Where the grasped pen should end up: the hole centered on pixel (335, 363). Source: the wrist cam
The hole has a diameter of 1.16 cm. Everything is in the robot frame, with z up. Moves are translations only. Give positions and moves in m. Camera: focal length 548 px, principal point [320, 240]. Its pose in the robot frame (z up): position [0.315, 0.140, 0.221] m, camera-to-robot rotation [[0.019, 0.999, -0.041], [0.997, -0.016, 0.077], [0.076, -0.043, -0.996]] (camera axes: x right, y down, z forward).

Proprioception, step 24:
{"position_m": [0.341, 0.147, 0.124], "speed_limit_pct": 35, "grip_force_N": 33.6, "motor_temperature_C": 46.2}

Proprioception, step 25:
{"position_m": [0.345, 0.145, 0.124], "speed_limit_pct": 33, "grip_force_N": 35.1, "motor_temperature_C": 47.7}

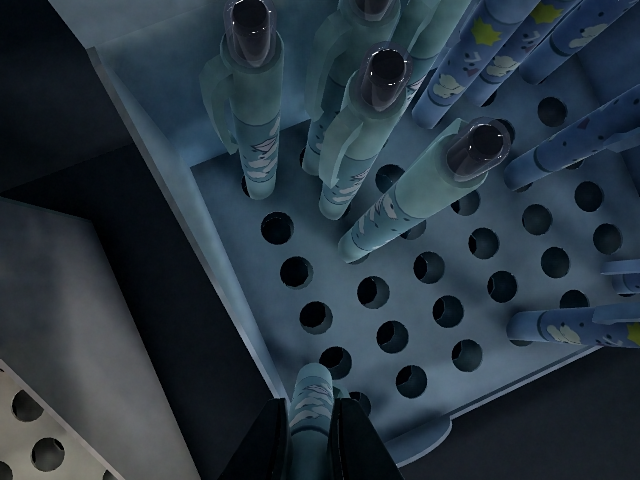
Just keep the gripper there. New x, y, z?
[0.345, 0.145, 0.124]
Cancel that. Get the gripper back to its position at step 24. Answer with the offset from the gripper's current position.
[-0.004, 0.002, 0.000]
